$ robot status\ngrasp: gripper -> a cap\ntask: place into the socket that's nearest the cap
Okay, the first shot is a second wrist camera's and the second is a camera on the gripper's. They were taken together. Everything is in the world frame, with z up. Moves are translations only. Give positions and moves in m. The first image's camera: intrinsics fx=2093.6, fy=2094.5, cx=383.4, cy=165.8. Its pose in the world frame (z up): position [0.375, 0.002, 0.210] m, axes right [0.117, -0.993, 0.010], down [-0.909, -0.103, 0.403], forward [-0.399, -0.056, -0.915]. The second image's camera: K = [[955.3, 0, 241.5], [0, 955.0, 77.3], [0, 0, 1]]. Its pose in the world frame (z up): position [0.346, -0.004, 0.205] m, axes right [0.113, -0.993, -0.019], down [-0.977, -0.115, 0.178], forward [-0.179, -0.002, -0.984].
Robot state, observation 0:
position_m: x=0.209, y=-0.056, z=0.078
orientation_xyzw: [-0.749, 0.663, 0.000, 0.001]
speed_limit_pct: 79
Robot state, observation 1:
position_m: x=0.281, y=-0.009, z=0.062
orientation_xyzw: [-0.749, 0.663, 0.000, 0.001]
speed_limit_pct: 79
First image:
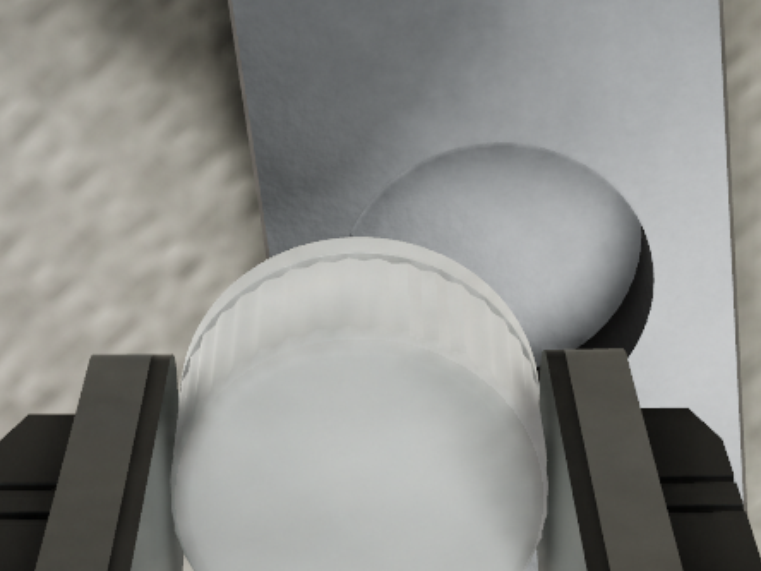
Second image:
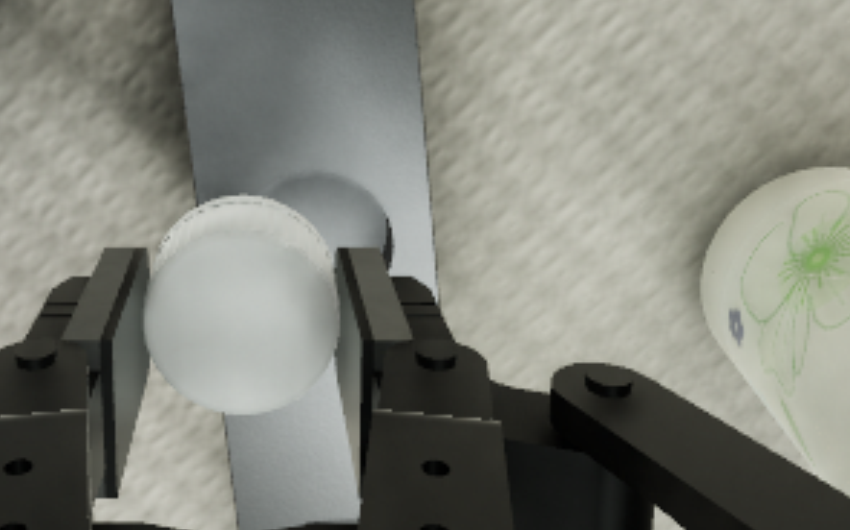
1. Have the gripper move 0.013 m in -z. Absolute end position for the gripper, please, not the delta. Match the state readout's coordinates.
x=0.281, y=-0.009, z=0.049
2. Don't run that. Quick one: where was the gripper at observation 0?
x=0.209, y=-0.056, z=0.078
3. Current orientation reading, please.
[-0.749, 0.663, 0.000, 0.001]
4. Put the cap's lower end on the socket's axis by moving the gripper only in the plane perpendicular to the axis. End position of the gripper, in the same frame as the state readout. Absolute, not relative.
x=0.278, y=-0.024, z=0.062
